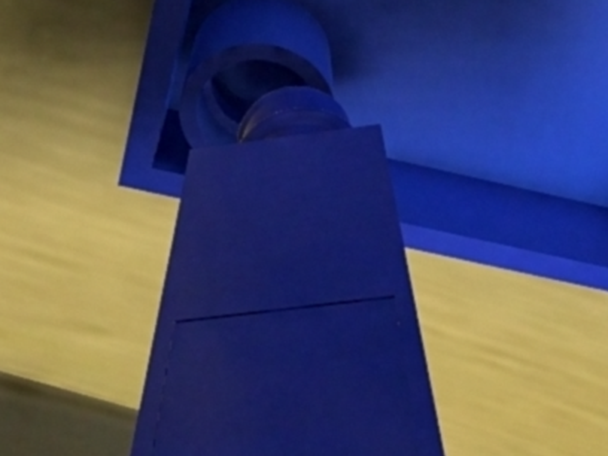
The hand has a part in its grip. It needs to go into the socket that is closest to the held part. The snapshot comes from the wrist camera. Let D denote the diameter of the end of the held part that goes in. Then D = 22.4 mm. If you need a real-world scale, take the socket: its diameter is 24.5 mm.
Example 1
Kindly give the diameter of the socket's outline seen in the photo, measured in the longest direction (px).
122

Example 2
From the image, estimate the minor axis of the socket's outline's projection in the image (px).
105

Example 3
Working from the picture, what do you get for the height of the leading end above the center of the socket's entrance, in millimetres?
11.8

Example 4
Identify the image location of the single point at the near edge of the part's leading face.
(298, 83)

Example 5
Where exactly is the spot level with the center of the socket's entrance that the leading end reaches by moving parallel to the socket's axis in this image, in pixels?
(296, 100)

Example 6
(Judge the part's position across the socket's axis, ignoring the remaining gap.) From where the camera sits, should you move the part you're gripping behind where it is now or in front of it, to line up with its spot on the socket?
Behind

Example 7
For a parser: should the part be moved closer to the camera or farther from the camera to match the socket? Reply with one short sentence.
It should be moved farther from the camera.

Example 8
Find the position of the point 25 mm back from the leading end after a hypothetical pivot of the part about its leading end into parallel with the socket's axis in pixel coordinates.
(297, 213)

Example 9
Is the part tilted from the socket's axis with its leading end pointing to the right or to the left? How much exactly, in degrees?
0°

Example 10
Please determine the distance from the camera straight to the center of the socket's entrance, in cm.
16.7 cm

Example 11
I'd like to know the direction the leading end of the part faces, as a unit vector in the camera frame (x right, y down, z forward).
[0.02, -0.44, 0.90]

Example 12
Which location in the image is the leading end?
(296, 131)
